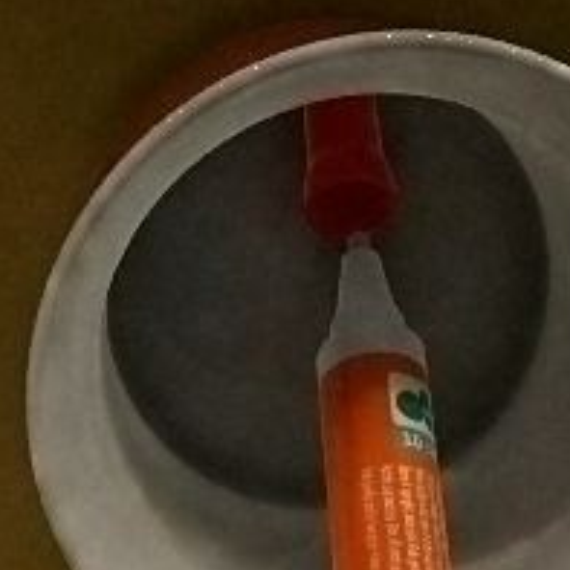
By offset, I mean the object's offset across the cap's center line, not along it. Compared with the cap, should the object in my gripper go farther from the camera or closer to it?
It should go closer to the camera.
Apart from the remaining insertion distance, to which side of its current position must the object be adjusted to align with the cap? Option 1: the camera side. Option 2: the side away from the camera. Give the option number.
1
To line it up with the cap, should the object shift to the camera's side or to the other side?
the camera's side
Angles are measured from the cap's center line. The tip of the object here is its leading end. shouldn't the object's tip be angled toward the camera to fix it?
yes
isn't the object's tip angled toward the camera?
no
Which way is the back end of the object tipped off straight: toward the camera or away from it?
The back end is tipped toward the camera.
